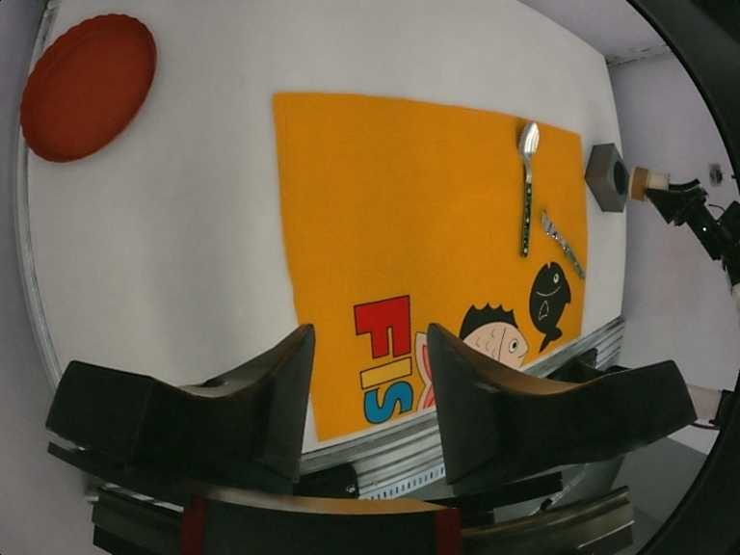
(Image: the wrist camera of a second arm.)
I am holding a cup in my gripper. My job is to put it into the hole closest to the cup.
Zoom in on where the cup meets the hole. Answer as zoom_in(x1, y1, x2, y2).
zoom_in(580, 120, 680, 220)
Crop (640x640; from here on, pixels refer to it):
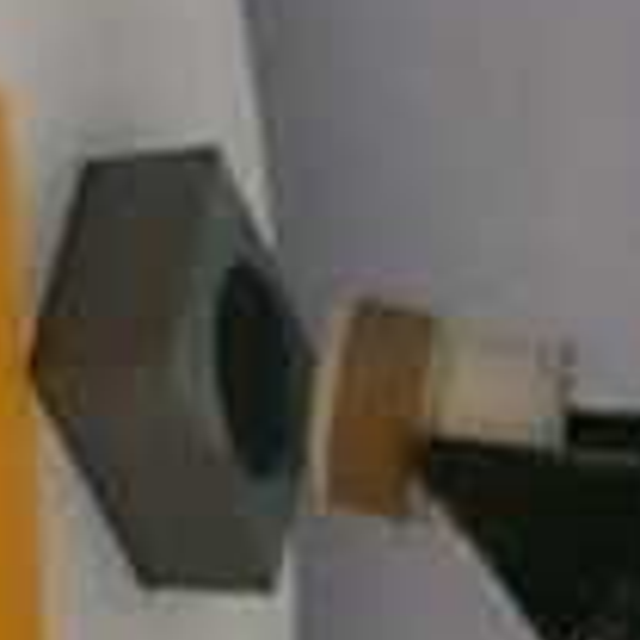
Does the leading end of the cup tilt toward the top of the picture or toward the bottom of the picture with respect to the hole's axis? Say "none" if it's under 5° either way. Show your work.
Leading end at [324, 392]
50 mm back along its center line: [462, 432]
If it were straight, that would be at [458, 390]
The difference has a component of 42.7 px toward the bottom of the picture
At about 3.25 px/mm, that's 42.7 / 3.25 = 13.1 mm
Its rear end leans asin(13.1 / 50) = 15° that way, so its leading end points toward the top of the picture
So: up
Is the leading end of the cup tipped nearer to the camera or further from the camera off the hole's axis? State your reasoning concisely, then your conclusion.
If it were straight, the cup would be seen about 70° from end-on
It's seen about 82° from end-on
Its rear end leans 82 - 70 = 12° further from the camera, so its leading end points nearer to the camera
So: nearer
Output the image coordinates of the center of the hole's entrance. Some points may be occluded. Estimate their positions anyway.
[255, 370]
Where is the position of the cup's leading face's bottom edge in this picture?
[310, 486]
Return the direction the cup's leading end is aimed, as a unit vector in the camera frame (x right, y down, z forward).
[-0.59, -0.35, 0.73]
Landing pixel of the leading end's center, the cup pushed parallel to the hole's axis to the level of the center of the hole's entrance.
[263, 393]
